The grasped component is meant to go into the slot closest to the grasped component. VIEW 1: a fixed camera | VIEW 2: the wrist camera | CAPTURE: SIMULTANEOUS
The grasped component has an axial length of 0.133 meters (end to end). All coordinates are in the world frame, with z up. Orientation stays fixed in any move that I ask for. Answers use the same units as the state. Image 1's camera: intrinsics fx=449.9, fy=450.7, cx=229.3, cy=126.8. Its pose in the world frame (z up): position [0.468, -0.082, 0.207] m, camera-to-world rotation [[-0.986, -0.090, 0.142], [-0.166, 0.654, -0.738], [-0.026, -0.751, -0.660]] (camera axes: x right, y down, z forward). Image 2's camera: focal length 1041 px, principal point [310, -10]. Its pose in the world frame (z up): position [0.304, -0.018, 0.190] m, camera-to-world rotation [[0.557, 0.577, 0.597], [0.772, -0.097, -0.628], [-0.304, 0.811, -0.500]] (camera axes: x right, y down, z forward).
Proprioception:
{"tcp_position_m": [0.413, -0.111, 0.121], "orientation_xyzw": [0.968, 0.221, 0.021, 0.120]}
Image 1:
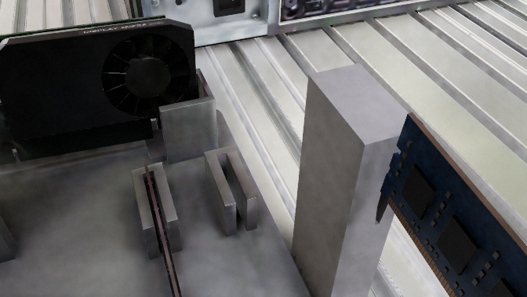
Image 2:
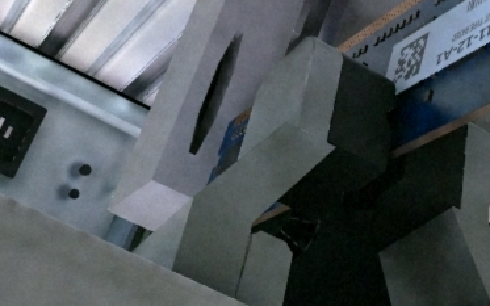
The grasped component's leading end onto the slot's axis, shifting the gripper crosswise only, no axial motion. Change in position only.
[-0.004, -0.002, -0.022]
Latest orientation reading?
[0.968, 0.221, 0.021, 0.120]
